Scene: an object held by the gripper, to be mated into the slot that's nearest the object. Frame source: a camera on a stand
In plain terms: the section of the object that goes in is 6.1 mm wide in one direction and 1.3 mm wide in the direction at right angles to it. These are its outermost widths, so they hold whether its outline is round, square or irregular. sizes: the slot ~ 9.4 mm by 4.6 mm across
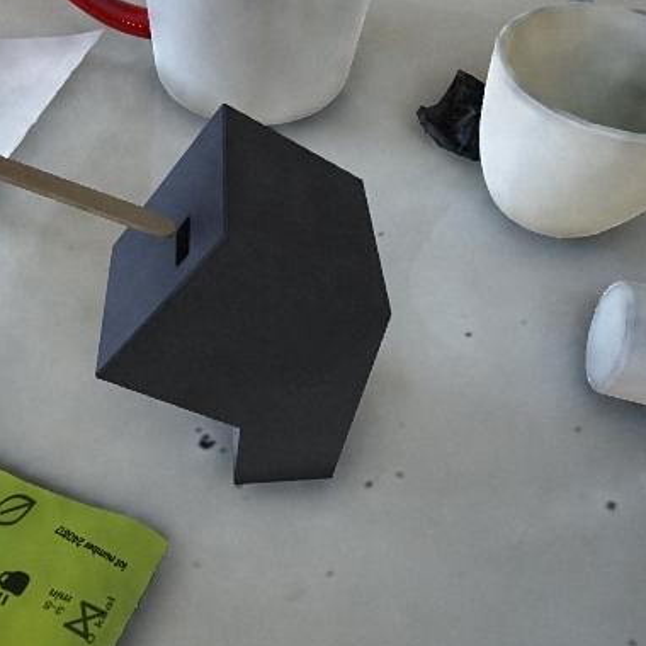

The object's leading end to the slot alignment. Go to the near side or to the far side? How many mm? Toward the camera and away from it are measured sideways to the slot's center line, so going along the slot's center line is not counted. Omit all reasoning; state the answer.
3.0 mm to the near side
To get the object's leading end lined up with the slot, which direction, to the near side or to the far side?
Near side
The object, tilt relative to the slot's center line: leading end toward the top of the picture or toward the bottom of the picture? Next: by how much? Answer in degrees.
4° up
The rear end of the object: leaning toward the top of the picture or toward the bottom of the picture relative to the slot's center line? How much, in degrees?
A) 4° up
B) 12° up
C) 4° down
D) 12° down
C
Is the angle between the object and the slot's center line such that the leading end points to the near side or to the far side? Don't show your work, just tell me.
Near side
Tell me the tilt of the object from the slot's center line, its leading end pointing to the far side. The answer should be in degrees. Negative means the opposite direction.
-9
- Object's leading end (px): [173, 230]
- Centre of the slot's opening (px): [182, 241]
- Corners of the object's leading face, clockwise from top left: [175, 219], [173, 236], [171, 241], [173, 224]
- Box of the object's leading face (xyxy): [171, 219, 175, 241]
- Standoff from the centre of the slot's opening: 1.2 mm
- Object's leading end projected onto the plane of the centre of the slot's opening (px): [179, 233]
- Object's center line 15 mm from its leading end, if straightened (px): [94, 193]
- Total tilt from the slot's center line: 10°
